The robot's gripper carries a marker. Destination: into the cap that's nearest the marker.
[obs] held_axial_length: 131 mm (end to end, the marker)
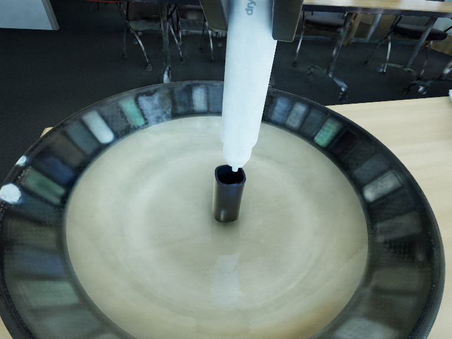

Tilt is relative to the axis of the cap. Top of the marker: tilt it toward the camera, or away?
Away

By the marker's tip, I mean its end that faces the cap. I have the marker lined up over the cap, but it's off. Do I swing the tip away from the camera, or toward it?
Toward the camera.

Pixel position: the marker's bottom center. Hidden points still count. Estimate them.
(234, 170)

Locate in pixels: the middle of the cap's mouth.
(230, 174)

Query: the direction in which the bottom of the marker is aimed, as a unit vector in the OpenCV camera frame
[-0.06, 0.69, 0.72]

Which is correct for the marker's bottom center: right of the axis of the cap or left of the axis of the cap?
Right

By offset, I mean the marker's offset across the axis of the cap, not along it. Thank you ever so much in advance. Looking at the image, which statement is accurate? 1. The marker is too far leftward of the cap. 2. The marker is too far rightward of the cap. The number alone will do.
2

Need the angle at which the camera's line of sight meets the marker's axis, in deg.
44°

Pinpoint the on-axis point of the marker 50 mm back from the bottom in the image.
(245, 88)

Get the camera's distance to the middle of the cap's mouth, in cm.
13.2 cm

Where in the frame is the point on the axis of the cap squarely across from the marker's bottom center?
(230, 172)

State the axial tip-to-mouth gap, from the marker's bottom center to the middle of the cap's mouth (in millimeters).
1.8 mm

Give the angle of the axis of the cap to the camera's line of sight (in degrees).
47°
